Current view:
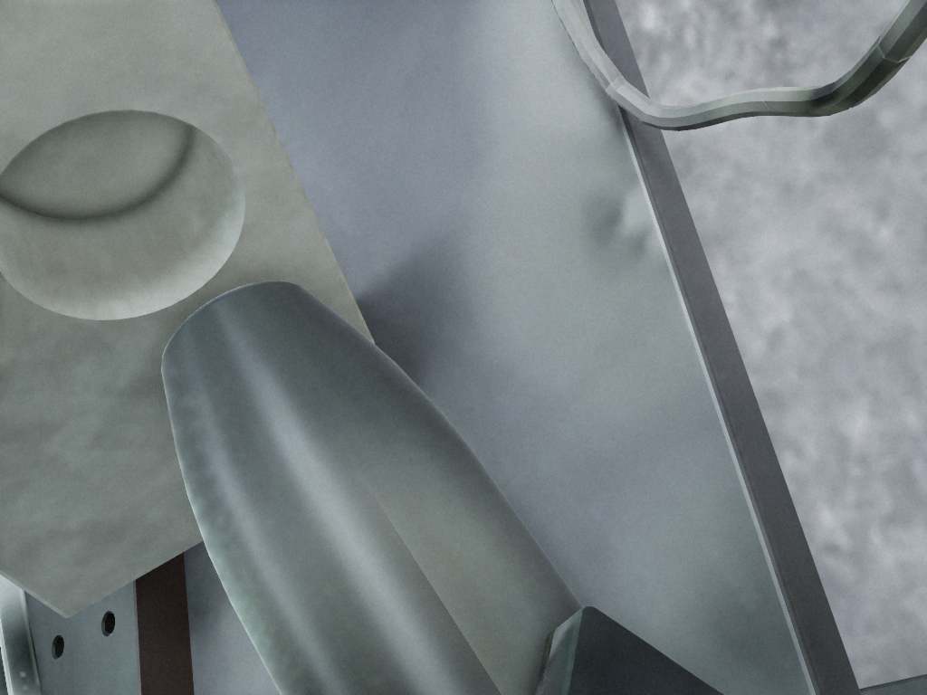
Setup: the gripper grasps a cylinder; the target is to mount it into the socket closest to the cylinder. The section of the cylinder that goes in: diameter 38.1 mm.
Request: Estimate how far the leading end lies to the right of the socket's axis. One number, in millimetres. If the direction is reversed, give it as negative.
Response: 8.2

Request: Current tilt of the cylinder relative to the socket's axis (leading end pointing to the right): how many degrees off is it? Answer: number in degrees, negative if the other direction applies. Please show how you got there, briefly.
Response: Leading end at [234, 330]
50 mm back along its center line: [406, 607]
If it were straight, that would be at [366, 591]
The difference has a component of 35.0 px to the right
At about 7.94 px/mm, that's 35.0 / 7.94 = 4.4 mm
Its rear end leans asin(4.4 / 50) = 5° that way, so its leading end points to the left
So: -5

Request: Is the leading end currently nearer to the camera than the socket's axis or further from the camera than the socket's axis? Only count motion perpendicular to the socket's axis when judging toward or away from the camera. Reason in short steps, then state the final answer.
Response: Leading end at [234, 330], socket at [124, 223]
Gap along the axis ≈ 20.3 mm
Pushed straight in, it lands at [196, 253]
Its miss has a component of 55.5 px further from the camera
Scale that way ≈ 4.99 px/mm
Offset = 55.5 / 4.99 = 11.1 mm
So: Further

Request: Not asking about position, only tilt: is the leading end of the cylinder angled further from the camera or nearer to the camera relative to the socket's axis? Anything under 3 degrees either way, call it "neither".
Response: Nearer
